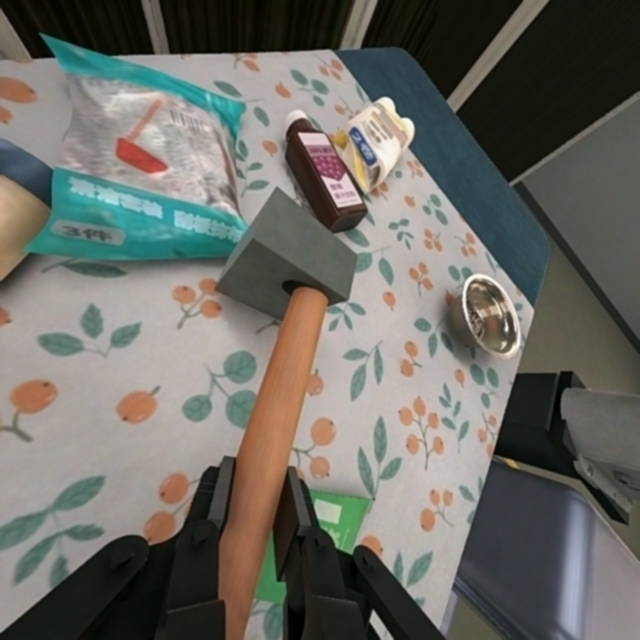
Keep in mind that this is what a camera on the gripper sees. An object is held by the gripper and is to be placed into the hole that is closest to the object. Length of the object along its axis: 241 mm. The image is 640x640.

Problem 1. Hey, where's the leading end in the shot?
[311, 296]
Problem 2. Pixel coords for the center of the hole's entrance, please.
[300, 291]
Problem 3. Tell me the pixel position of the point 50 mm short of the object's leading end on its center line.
[291, 362]
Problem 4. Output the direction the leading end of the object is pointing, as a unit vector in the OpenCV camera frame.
[0.23, -0.89, 0.39]
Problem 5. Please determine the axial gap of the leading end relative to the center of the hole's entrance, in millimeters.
1.9 mm
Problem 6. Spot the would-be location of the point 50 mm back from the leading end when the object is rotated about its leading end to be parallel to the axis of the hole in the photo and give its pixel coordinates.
[291, 363]
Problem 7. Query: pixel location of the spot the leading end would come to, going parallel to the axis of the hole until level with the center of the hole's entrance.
[311, 294]
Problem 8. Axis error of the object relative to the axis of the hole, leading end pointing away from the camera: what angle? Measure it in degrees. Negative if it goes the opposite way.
2
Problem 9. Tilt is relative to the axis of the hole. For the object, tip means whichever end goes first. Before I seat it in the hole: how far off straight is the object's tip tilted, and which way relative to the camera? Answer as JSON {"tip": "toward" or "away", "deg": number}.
{"tip": "away", "deg": 2}
